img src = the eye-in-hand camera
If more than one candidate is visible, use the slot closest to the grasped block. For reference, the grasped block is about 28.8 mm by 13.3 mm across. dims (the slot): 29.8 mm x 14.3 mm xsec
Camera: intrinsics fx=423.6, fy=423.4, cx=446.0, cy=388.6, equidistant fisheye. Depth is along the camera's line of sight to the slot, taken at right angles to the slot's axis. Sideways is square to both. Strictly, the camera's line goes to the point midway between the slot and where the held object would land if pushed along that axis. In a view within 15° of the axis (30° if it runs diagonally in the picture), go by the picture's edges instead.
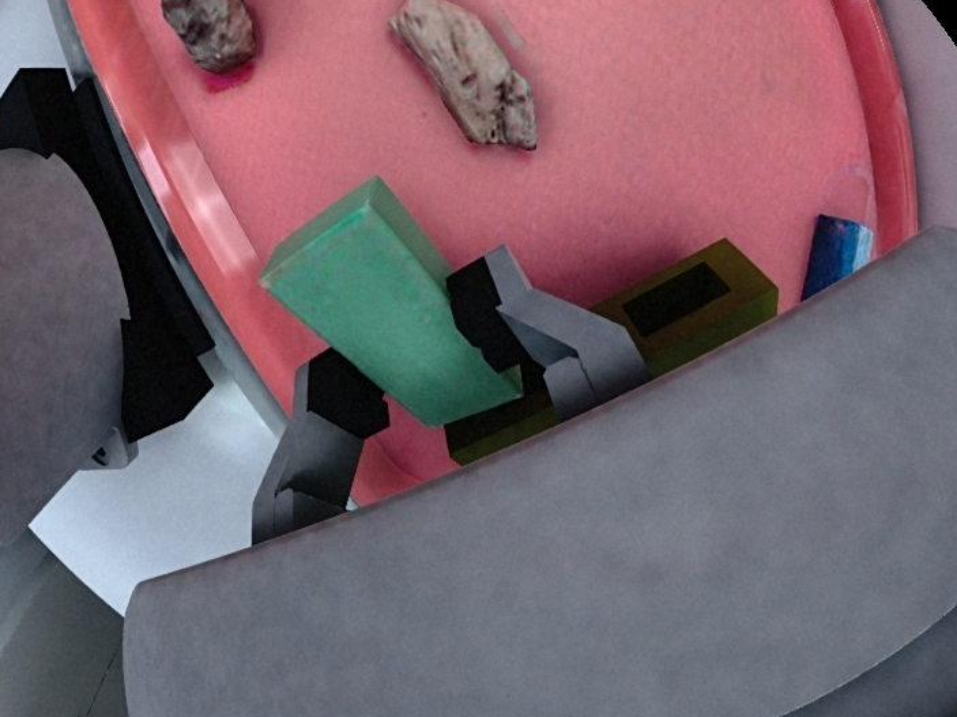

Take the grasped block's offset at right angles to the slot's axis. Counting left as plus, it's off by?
11.7 mm

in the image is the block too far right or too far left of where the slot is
too far left

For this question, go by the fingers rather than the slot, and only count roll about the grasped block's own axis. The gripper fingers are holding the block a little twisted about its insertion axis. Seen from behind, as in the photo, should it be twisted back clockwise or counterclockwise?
Counterclockwise

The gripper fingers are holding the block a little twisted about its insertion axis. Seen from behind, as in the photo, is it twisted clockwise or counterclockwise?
Clockwise

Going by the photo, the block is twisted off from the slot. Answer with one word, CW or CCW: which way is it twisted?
CW

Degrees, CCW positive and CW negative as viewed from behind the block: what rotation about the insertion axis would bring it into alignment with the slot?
9°

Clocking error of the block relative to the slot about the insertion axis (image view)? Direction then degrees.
CW 9 deg
